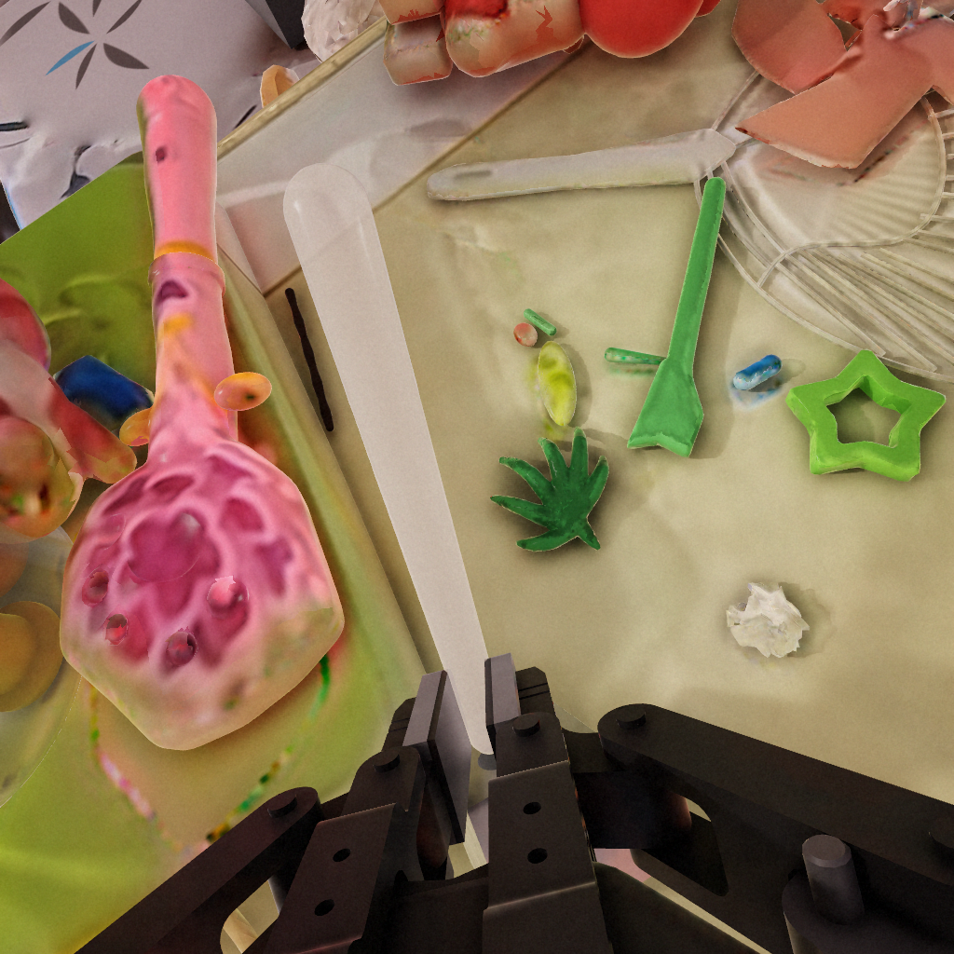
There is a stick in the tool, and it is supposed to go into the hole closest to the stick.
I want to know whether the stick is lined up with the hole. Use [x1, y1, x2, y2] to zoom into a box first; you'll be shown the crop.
[410, 600, 620, 810]
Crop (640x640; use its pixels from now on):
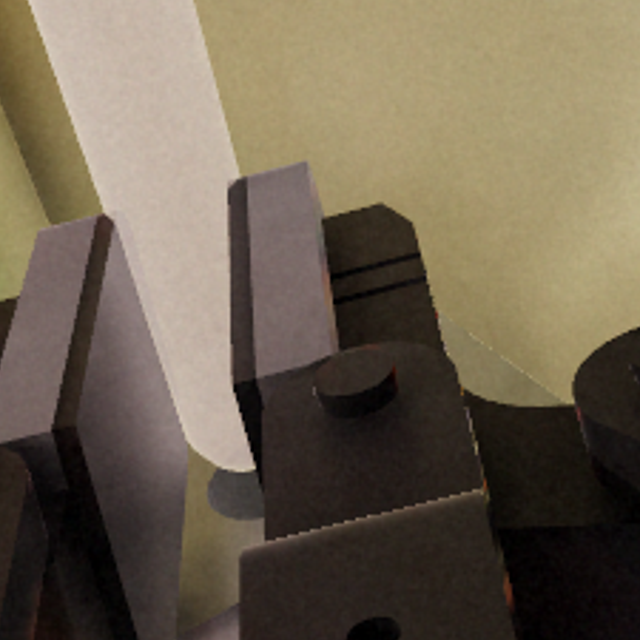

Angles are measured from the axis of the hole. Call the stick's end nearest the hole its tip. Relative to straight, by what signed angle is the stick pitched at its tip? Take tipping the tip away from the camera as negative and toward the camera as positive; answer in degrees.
-5°

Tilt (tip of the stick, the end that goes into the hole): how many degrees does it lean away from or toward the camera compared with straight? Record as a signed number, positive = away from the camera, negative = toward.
5°

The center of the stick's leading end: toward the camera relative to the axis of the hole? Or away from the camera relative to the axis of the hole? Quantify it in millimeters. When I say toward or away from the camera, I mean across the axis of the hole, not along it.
0.5 mm toward

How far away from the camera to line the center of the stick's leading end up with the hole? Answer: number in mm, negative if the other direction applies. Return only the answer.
0.5

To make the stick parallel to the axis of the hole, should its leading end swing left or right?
right

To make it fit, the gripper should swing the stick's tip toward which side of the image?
Right
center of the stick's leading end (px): [255, 457]
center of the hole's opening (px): [282, 467]
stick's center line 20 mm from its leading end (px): [189, 241]
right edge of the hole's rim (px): [357, 434]
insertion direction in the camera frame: [0.34, 0.94, 0.08]
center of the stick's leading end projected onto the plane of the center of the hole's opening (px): [264, 479]
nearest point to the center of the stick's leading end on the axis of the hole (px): [274, 446]
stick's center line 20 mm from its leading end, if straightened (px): [172, 238]
